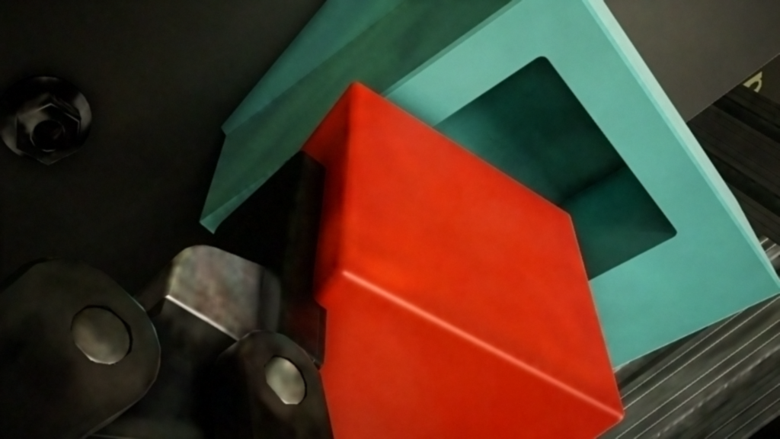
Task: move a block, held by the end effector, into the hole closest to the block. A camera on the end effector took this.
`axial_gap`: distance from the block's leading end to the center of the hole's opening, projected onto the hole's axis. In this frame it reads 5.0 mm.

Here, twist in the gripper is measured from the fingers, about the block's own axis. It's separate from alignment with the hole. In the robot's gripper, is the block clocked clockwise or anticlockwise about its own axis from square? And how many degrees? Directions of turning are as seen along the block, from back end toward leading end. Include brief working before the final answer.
Across its leading end, its midline runs from (278, 173) to (488, 289)
Square in the fingers, that would run from (291, 160) to (475, 299)
So it's rolled about 9° anticlockwise
Final answer: anticlockwise, 9 degrees
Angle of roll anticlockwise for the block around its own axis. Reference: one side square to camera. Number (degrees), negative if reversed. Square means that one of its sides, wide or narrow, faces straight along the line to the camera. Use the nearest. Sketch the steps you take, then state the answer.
Across its leading end, its midline runs from (278, 173) to (488, 289)
Square to the camera, that would run from (261, 234) to (518, 235)
So it's rolled about 35° clockwise
Final answer: -35
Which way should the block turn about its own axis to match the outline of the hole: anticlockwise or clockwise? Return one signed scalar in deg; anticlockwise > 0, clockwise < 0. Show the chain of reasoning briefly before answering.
Across its leading end, its midline runs from (278, 173) to (488, 289)
Matched to the hole, that would run from (302, 151) to (464, 305)
So it's rolled about 15° anticlockwise
Final answer: -15
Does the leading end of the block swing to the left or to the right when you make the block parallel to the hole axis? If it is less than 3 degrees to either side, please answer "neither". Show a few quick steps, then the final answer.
Leading end at (389, 234)
30 mm back along its center line: (389, 362)
If it were straight, that would be at (387, 361)
The difference has a component of 1.1 px to the right
At about 6.54 px/mm, that's 1.1 / 6.54 = 0.2 mm
Its back end leans asin(0.2 / 30) = 0° that way
Final answer: neither
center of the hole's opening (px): (503, 217)
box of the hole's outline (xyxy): [322, 53, 679, 340]
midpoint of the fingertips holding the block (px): (398, 279)
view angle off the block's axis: 40 degrees
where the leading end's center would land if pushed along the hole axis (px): (390, 217)
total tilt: 0 degrees
